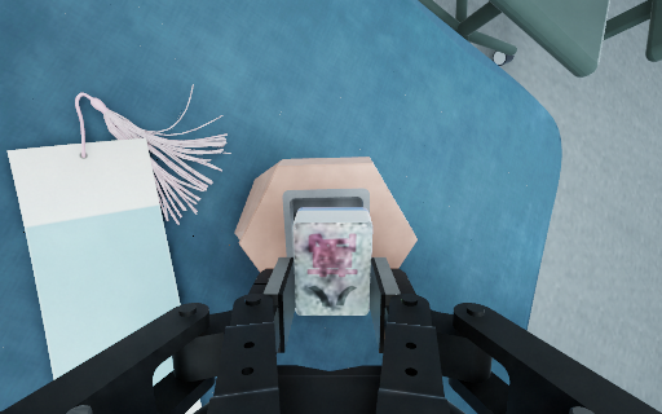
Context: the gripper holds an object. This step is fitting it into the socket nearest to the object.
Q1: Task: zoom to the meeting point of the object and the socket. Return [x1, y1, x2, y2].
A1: [250, 140, 430, 320]
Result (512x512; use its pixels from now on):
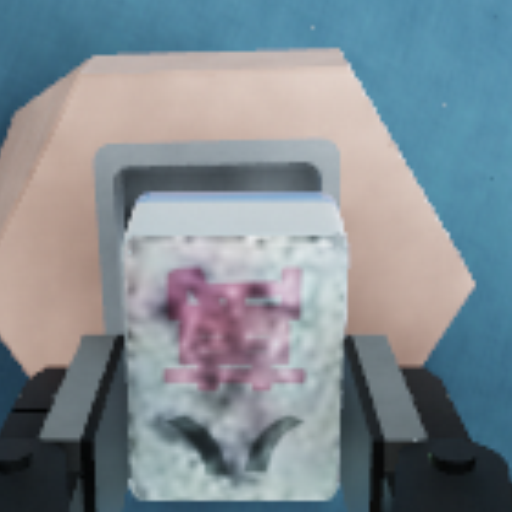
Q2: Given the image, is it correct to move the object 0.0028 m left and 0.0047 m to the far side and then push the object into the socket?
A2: Yes. It's already straight, so go ahead.
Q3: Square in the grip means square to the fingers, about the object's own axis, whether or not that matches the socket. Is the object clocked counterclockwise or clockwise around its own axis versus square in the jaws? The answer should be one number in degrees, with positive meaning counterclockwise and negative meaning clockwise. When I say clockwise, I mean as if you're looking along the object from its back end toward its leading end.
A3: 0
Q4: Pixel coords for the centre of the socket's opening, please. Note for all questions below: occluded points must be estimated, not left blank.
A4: (220,290)
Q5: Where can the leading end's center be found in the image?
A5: (235,316)
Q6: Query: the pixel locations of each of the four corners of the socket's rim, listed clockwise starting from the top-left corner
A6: (111,166), (321,161), (321,406), (127,409)
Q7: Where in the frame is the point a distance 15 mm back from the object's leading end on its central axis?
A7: (235,356)
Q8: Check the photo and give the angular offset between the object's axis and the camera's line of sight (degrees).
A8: 23°
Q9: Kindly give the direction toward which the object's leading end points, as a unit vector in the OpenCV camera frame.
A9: [0.01, -0.28, 0.96]
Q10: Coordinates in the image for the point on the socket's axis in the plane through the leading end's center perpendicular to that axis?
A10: (217,341)
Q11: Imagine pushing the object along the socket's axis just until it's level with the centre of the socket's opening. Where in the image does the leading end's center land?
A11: (236,268)
